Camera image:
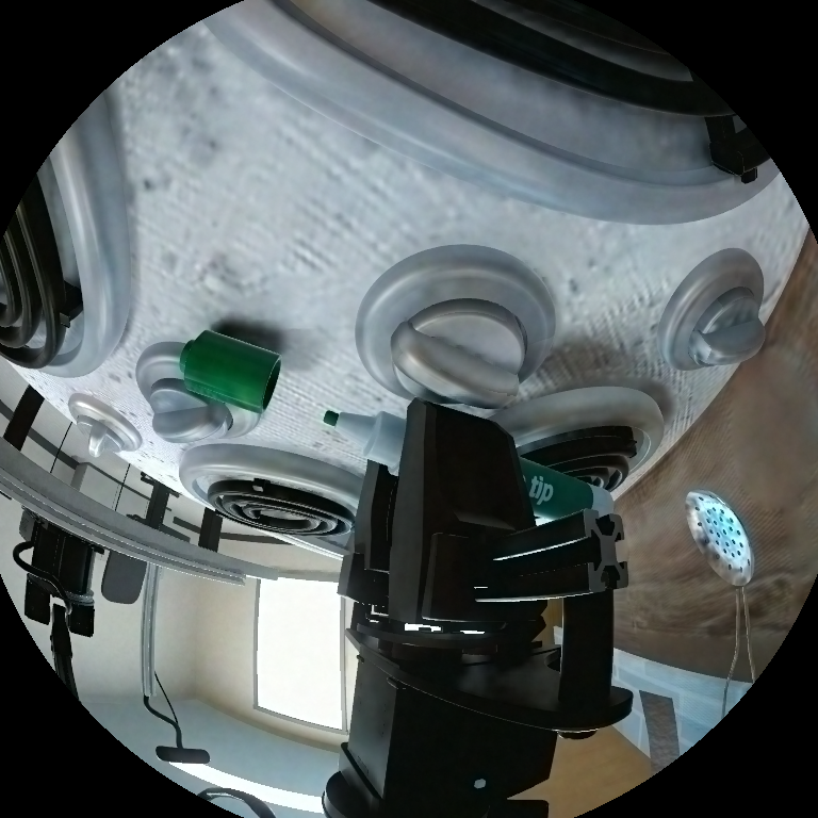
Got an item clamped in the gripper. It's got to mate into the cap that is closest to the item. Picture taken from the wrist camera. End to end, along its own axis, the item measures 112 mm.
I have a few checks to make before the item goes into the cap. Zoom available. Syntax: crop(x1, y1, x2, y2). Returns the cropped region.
crop(220, 310, 420, 510)
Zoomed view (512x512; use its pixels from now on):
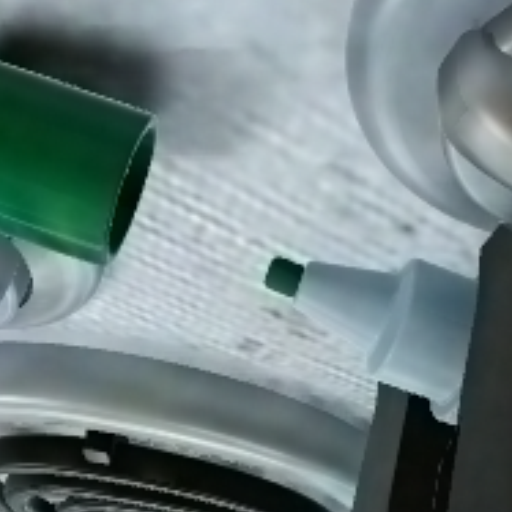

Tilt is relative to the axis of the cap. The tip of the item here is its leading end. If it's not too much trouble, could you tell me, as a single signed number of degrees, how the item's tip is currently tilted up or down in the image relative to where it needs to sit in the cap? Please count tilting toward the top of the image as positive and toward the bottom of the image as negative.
+3°

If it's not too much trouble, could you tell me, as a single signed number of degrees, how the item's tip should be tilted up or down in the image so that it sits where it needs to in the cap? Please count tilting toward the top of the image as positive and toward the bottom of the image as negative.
-3°

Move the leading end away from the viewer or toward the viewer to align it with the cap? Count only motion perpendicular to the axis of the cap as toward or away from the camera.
away

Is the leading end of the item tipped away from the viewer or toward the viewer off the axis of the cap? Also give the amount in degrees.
away, 2 degrees

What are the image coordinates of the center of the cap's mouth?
[132, 191]

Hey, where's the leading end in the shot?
[267, 270]

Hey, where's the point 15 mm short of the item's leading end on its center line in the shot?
[402, 320]

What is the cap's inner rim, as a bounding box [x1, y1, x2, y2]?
[109, 127, 154, 254]

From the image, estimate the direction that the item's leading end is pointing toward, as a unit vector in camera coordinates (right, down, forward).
[-0.90, -0.36, -0.25]

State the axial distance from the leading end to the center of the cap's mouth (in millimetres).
16.4 mm

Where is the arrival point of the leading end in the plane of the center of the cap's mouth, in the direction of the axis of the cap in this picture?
[117, 221]
